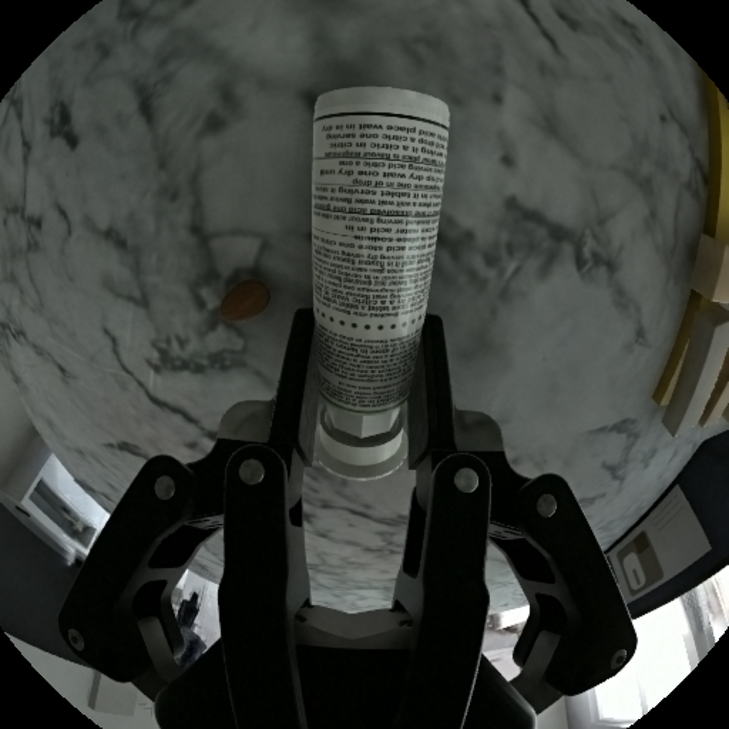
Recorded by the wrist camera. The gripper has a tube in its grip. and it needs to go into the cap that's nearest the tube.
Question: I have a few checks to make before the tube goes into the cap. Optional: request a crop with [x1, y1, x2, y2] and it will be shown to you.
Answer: [200, 150, 630, 580]
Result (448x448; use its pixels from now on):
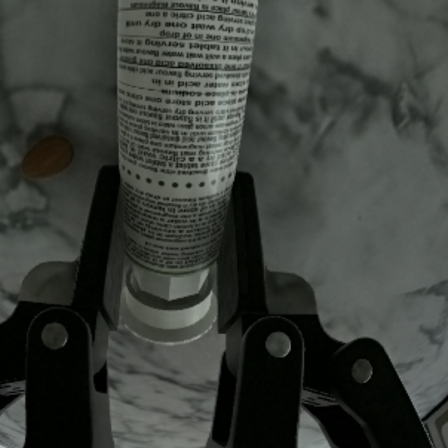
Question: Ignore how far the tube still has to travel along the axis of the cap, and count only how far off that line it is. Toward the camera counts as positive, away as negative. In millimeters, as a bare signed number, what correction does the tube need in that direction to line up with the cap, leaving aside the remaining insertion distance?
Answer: -1.6
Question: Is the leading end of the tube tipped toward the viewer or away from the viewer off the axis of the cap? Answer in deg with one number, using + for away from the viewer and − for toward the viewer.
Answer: +4.2
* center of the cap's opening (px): (169, 278)
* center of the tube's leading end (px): (170, 272)
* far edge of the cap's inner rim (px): (170, 255)
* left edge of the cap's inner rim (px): (130, 276)
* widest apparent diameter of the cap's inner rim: 76 px
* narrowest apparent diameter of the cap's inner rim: 51 px
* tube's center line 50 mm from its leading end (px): (180, 114)
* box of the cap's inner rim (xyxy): [131, 255, 207, 306]
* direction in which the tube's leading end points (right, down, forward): [-0.05, 0.81, 0.59]
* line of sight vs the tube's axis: 45.4°
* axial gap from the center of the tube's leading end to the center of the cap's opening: 4.1 mm
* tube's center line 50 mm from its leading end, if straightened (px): (179, 110)
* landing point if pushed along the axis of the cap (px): (169, 281)
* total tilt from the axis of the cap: 4.2°
